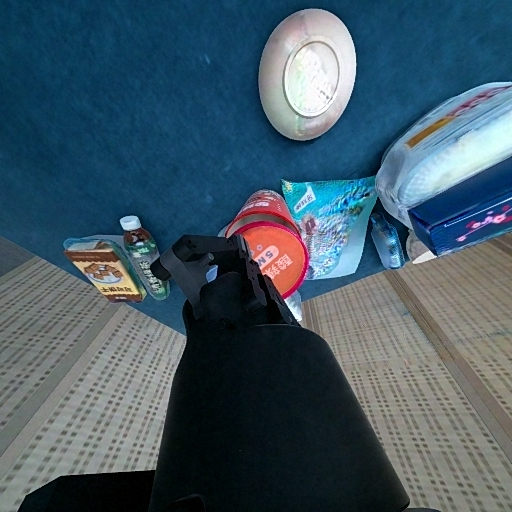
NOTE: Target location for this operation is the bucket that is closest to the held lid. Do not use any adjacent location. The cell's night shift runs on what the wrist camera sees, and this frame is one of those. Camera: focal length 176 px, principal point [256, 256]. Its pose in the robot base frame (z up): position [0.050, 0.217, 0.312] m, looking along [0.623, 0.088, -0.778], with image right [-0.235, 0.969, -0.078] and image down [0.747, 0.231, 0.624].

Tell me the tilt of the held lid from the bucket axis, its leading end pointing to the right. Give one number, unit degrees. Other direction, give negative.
-19

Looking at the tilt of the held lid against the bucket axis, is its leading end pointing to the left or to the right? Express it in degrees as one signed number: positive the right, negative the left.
-19

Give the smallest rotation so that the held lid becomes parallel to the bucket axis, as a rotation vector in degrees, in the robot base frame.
[17, 15, 0]

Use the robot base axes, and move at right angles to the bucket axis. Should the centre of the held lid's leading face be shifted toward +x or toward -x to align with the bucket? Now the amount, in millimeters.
7.1 mm -x

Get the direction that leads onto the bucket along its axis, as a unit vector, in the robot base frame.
[0.00, 0.00, -1.00]

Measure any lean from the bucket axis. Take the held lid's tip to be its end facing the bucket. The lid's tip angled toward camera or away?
away

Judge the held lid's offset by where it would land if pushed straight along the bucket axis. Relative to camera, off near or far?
Far

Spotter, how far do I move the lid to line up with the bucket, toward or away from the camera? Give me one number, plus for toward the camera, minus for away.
+7.9 mm

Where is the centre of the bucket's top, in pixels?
[262, 248]

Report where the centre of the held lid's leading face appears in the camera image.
[263, 264]

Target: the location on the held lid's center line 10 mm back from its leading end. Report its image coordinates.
[265, 267]

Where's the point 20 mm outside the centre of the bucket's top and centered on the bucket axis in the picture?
[261, 257]

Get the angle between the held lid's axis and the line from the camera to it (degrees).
36

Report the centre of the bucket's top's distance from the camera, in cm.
24.8 cm

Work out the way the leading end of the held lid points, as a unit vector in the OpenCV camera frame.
[-0.27, -0.46, 0.85]

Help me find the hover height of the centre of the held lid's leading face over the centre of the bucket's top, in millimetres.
23.1

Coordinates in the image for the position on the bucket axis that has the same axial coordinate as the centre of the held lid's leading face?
[261, 259]

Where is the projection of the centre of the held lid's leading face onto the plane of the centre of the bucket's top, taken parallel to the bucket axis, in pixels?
[264, 253]
